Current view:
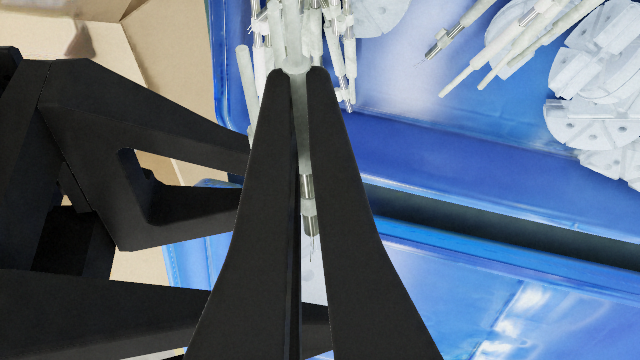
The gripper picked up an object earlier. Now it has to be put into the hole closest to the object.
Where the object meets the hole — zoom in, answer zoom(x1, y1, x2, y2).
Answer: zoom(220, 160, 390, 330)
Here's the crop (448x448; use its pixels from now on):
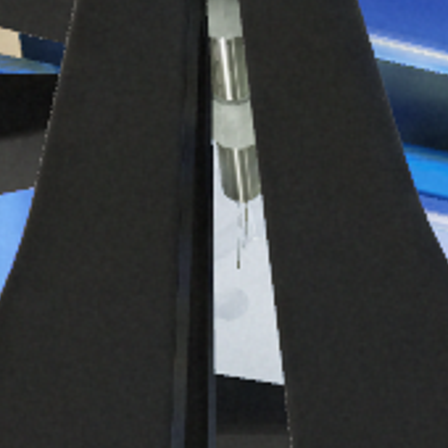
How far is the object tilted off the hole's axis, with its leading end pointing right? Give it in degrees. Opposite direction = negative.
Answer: -1
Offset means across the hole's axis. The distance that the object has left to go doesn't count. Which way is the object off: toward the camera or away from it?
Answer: Toward the camera, 2.8 mm.
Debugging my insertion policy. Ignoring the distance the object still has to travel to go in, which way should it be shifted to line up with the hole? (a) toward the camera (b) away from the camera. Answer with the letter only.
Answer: b
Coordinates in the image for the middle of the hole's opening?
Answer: (229, 305)
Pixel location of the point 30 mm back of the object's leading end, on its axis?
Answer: (220, 45)
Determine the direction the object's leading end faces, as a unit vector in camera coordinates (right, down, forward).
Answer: [0.04, 0.60, 0.80]
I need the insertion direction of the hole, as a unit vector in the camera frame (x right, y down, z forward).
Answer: [0.07, 0.61, 0.79]
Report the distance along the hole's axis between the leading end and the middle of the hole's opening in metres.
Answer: 0.0124 m
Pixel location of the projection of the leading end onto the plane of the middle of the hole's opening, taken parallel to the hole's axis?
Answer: (252, 329)
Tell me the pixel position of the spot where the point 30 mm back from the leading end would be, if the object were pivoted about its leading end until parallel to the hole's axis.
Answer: (210, 40)
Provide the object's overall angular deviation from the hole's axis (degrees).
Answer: 2 degrees
